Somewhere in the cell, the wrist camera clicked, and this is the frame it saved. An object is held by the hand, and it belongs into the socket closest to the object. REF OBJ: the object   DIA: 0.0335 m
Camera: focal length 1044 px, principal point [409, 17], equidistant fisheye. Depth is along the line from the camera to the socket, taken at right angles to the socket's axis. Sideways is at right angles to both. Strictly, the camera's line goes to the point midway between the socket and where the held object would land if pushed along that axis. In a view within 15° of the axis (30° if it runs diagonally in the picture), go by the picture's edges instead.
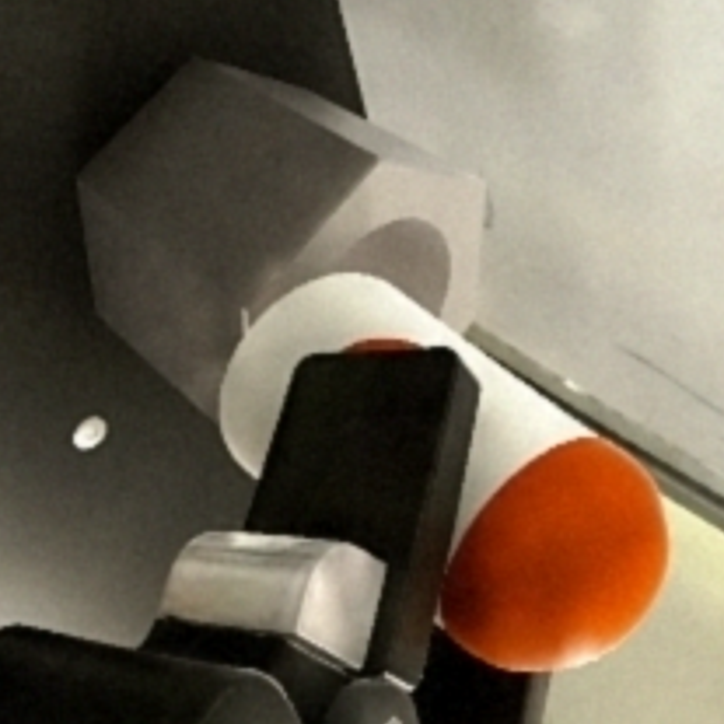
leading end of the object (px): [320, 378]
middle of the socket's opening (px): [376, 316]
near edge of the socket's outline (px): [324, 276]
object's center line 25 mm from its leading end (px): [431, 465]
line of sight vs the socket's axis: 57°
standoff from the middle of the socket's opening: 7.8 mm
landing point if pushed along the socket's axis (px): [284, 352]

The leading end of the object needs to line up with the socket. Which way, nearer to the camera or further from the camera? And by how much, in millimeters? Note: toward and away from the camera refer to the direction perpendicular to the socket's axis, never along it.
14.2 mm further

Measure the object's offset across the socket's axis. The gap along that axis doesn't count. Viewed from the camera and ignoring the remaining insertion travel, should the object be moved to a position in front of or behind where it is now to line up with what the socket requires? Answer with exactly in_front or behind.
behind

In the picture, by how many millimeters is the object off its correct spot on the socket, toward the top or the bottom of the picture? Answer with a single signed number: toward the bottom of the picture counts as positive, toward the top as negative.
+12.5 mm

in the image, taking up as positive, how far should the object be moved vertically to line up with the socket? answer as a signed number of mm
+12.5 mm

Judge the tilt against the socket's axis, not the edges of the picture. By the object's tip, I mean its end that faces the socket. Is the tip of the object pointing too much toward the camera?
No
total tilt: 11°
